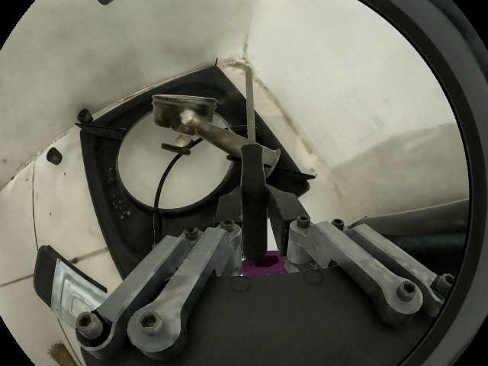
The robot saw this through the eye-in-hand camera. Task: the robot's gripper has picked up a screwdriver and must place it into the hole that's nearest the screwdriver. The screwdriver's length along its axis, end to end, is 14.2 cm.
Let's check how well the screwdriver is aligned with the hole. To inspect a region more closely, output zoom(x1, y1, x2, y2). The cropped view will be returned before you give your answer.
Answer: zoom(180, 150, 320, 290)
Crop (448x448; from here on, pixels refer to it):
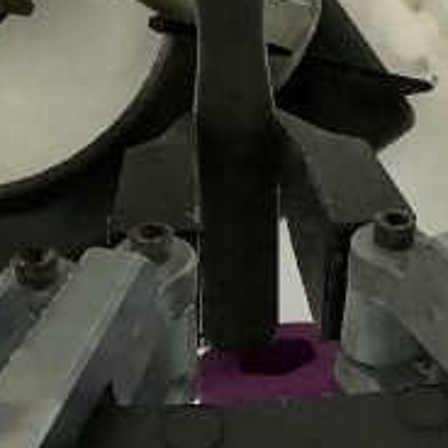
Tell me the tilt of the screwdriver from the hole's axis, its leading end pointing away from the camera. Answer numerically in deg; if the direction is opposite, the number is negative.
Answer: +1
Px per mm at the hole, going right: 4.4
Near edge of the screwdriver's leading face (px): (240, 360)
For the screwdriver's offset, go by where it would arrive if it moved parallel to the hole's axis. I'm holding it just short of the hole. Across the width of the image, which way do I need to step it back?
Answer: To the right.
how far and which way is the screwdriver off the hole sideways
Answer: 7.8 mm left
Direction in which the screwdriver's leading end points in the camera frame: [0.03, 1.00, 0.06]
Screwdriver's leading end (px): (239, 344)
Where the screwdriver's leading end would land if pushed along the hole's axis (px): (241, 355)
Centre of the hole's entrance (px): (276, 356)
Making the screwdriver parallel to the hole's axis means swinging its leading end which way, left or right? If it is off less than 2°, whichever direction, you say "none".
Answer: Right
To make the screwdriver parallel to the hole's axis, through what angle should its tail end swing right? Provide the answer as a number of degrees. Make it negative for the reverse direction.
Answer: -8
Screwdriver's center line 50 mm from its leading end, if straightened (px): (202, 129)
